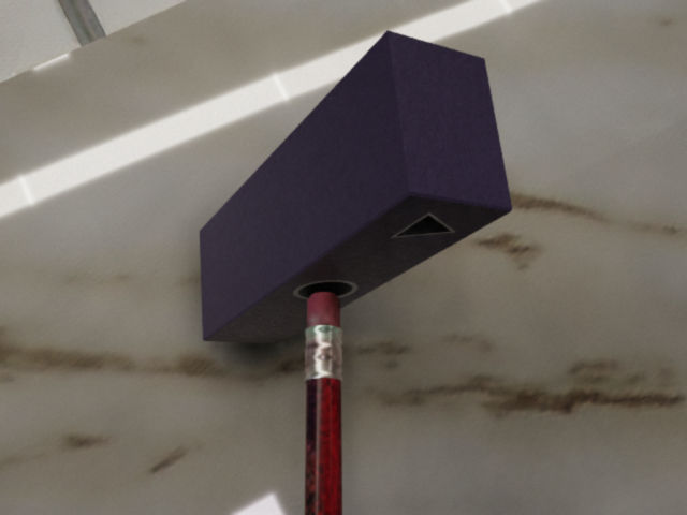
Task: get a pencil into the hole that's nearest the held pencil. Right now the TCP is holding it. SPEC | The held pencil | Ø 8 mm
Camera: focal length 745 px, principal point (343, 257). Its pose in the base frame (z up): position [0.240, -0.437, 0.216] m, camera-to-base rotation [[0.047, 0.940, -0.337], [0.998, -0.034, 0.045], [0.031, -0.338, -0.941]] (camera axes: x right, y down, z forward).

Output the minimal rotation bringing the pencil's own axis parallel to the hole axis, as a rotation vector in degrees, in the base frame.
[0, 5, 5]

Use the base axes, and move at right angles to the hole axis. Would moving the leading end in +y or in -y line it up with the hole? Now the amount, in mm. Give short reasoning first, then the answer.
Move right ≈ 0.5 mm, along [-0.05, 1.00, 0.03]
Move away from the camera ≈ 8.1 mm, along [0.00, 0.03, -1.00]
y: 0.5 × 1.0 + 8.1 × 0.03 = 0.7 mm
=> 0.7 mm +y

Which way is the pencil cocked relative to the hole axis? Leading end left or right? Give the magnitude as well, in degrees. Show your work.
Leading end at (323, 296)
30 mm back along its center line: (323, 433)
If it were straight, that would be at (336, 434)
The difference has a component of 12.4 px left
At about 4.87 px/mm, that's 12.4 / 4.87 = 2.5 mm
Its rear end leans asin(2.5 / 30) = 5° that way, so its leading end points right
=> 5° right

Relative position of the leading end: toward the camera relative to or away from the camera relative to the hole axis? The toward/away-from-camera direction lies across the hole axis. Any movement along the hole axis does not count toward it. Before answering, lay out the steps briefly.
Leading end at (323, 296), hole at (325, 290)
Gap along the axis ≈ 3.8 mm
Pushed straight in, it lands at (322, 279)
Its miss has a component of 10.8 px toward the camera
Scale that way ≈ 1.32 px/mm
Offset = 10.8 / 1.32 = 8.2 mm
=> Toward

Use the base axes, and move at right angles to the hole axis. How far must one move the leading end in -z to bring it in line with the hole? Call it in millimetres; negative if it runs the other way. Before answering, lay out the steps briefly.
Move right ≈ 0.5 mm, along [-0.05, 1.00, 0.03]
Move away from the camera ≈ 8.1 mm, along [0.00, 0.03, -1.00]
z: 0.5 × 0.03 + 8.1 × -1.0 = -8.1 mm
=> +8.1

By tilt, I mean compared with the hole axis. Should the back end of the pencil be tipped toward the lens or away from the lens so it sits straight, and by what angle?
Away from the lens, 5°

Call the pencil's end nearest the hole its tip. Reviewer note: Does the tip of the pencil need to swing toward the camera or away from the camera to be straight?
The tip needs to swing 5° toward the camera.

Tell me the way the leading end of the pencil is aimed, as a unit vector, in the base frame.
[-1.00, 0.04, -0.08]

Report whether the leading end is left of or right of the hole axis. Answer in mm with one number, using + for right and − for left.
-0.5
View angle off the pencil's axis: 69°
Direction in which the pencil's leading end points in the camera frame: [-0.01, -0.91, 0.41]
